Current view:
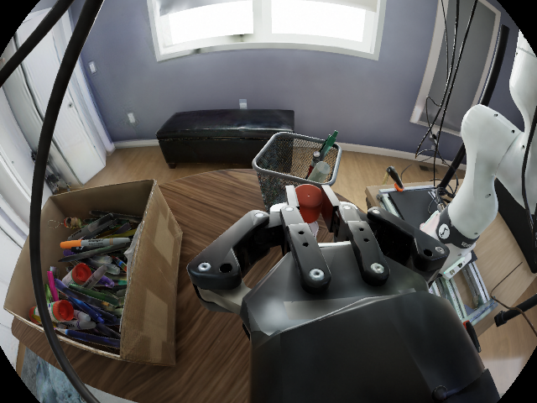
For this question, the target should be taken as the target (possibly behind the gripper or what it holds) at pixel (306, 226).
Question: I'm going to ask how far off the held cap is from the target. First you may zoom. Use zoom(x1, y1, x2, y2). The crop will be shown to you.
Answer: zoom(250, 160, 350, 260)
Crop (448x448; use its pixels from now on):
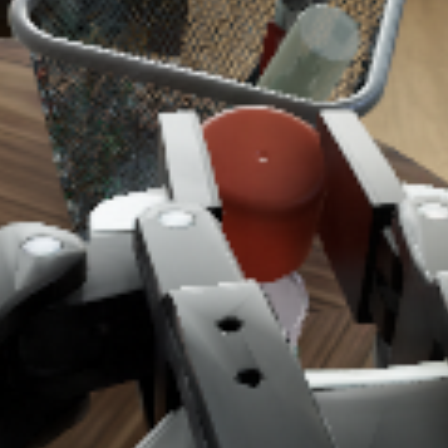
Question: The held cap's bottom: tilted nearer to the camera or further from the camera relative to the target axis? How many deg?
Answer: further, 3 degrees
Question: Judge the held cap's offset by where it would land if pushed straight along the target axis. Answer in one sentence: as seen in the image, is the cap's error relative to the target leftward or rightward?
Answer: Its error is leftward.
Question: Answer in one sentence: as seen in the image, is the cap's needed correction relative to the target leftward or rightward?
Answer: Its needed correction is rightward.
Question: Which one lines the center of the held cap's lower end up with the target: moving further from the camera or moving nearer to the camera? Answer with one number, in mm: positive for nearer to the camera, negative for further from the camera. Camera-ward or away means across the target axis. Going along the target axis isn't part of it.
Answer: 0.0
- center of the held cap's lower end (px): [246, 228]
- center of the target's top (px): [253, 295]
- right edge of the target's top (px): [307, 307]
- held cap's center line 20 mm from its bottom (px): [260, 160]
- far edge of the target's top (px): [262, 253]
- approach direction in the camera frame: [0.00, 0.68, 0.73]
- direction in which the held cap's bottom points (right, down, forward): [0.01, 0.64, 0.77]
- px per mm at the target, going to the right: 4.8
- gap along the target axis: 20.1 mm
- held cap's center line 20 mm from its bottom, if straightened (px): [261, 155]
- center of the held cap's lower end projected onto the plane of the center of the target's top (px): [234, 290]
